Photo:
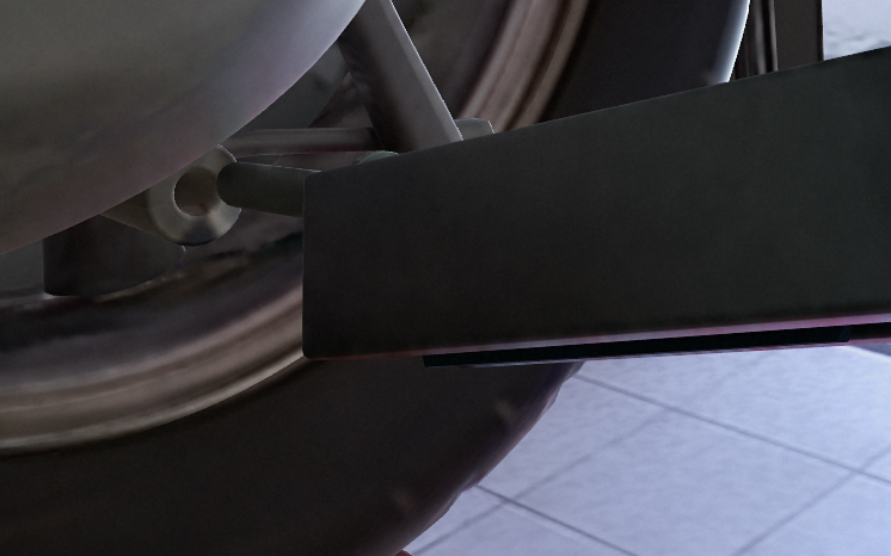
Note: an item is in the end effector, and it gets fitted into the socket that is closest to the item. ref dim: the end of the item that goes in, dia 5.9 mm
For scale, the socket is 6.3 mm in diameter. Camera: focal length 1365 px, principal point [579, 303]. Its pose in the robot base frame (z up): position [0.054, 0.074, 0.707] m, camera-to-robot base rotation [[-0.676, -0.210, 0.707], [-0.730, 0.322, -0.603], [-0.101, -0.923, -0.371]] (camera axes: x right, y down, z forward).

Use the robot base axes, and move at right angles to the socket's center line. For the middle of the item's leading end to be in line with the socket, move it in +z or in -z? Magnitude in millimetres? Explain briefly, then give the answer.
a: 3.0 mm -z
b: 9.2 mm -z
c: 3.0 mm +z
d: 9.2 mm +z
Move down in the image ≈ 2.7 mm, along [0.00, 0.52, -0.85]
Move away from the camera ≈ 1.4 mm, along [0.00, -0.85, -0.52]
z: 2.7 × -0.85 + 1.4 × -0.52 = -3.0 mm
=> a
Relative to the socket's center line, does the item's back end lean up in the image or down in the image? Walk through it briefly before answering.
Leading end at [234, 184]
10 mm back along its center line: [272, 189]
If it were straight, that would be at [273, 195]
The difference has a component of 5.7 px up in the image
At about 7.91 px/mm, that's 5.7 / 7.91 = 0.7 mm
Its back end leans asin(0.7 / 10) = 4° that way, so its leading end points down in the image
=> up
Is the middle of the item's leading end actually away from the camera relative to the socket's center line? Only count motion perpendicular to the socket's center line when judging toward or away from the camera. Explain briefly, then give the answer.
Leading end at [234, 184], socket at [197, 193]
Gap along the axis ≈ 11.1 mm
Pushed straight in, it lands at [194, 172]
Its miss has a component of 9.5 px toward the camera
Scale that way ≈ 6.64 px/mm
Offset = 9.5 / 6.64 = 1.4 mm
=> no
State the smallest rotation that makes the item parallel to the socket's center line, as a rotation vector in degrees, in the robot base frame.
[0, -5, 0]
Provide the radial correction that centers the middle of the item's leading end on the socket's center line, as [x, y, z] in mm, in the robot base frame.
[0.0, 0.2, -3.1]
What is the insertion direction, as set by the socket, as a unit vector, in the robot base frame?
[1.00, 0.00, 0.00]
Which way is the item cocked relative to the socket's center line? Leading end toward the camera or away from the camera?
away
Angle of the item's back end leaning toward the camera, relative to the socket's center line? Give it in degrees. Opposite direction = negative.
2
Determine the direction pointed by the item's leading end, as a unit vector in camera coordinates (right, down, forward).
[-0.67, -0.13, 0.73]
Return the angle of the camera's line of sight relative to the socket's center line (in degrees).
29 degrees
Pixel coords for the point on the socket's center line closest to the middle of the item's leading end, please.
[237, 206]
